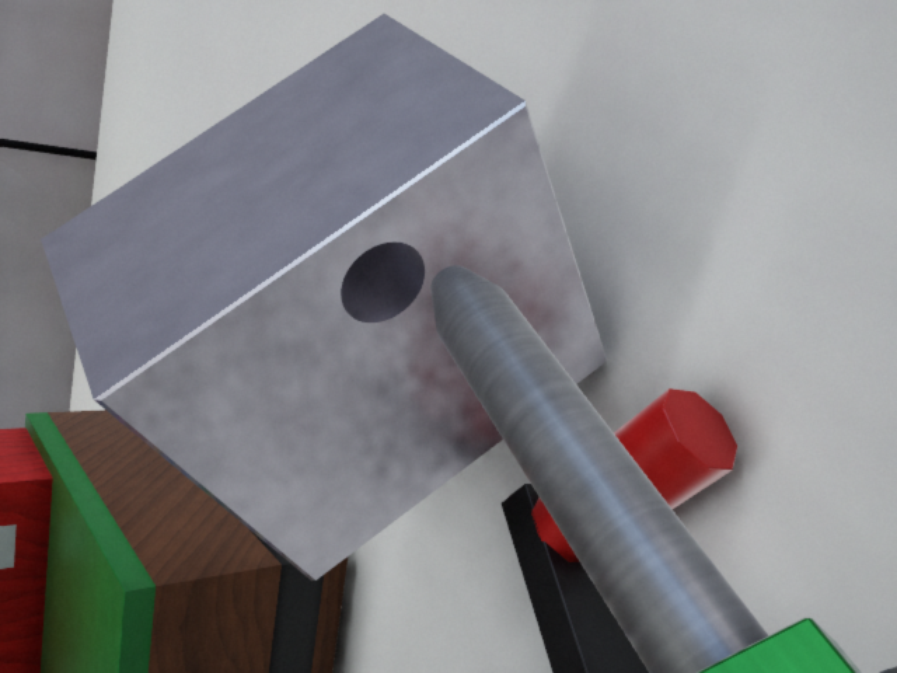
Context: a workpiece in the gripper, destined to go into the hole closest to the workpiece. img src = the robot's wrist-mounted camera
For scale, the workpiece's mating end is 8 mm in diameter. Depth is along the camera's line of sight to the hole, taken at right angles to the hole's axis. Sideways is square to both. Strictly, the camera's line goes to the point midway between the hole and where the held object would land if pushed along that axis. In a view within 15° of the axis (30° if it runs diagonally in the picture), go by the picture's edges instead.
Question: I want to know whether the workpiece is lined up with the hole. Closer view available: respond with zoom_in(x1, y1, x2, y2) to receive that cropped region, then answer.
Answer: zoom_in(170, 30, 690, 550)
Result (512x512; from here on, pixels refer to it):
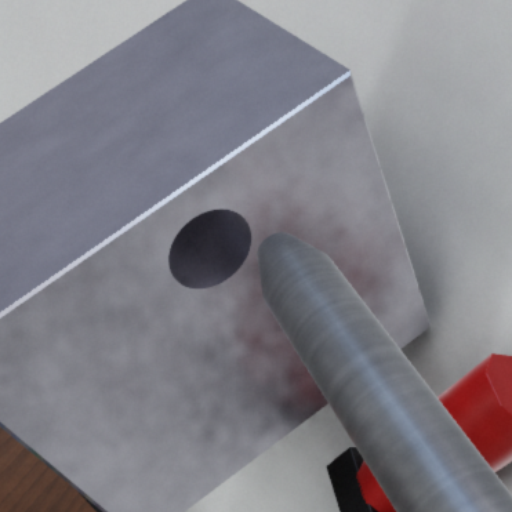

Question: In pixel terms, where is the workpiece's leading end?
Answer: [275, 248]

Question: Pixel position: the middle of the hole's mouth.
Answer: [211, 250]

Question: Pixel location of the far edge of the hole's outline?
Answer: [234, 273]

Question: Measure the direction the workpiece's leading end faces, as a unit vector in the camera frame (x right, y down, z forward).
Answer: [-0.39, -0.61, 0.69]

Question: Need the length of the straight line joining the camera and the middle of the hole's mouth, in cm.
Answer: 9.4 cm

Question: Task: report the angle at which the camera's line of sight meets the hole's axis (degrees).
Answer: 41.8

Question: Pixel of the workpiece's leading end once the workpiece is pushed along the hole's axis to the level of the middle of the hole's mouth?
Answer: [231, 203]

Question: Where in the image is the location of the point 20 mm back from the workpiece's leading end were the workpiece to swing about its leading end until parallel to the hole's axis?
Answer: [386, 360]

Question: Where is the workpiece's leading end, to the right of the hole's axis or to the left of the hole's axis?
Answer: right

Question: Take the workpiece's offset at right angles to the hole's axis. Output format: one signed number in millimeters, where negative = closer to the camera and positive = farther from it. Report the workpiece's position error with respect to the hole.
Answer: -3.1

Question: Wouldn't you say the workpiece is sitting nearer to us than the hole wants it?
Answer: Yes

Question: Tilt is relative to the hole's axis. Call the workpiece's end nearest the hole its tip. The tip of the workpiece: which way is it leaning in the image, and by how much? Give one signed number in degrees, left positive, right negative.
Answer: -7.0°
